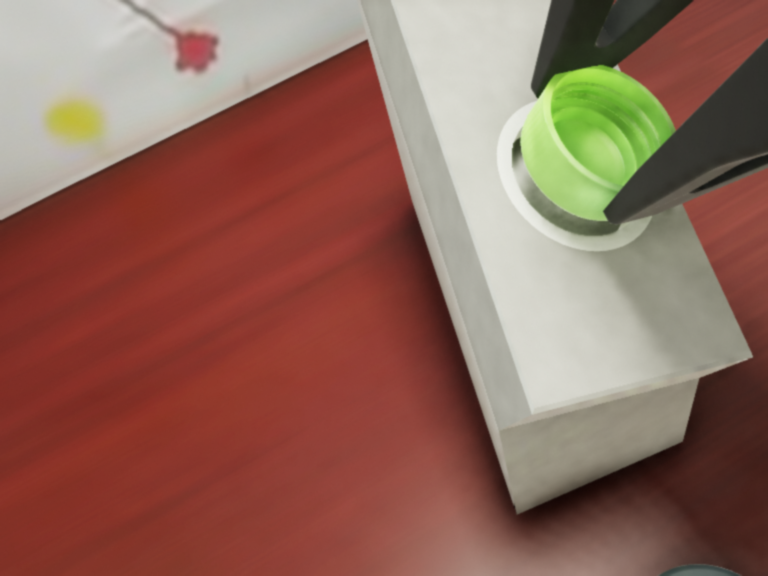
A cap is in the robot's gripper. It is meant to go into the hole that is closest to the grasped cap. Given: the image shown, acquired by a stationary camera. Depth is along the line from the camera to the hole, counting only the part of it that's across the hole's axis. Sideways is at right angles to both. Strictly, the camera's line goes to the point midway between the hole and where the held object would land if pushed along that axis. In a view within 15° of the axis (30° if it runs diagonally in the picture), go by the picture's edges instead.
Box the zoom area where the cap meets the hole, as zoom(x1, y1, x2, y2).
zoom(400, 20, 690, 310)
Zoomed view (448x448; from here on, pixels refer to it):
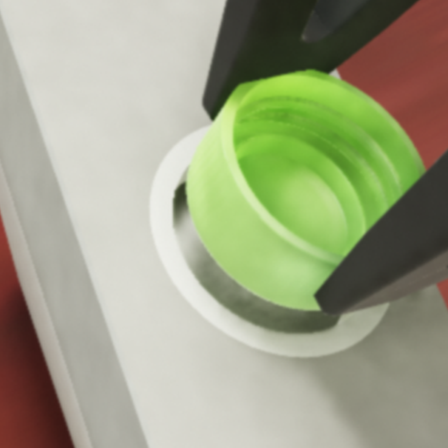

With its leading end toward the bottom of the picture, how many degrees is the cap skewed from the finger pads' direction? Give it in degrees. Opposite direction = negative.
0

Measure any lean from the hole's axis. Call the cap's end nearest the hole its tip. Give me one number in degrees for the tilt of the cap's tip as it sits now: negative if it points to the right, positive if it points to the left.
+2°

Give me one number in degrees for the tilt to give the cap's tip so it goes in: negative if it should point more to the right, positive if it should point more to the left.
-2°

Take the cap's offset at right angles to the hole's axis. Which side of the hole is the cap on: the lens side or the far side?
the lens side

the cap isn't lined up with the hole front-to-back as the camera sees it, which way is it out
forward, toward the camera

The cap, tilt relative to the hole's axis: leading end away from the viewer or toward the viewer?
Toward

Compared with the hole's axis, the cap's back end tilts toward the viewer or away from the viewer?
Away

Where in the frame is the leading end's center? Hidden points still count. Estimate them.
(278, 218)

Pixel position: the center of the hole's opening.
(274, 233)

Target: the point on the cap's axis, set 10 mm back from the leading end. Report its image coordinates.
(318, 175)

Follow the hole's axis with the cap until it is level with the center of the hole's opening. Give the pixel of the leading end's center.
(264, 235)
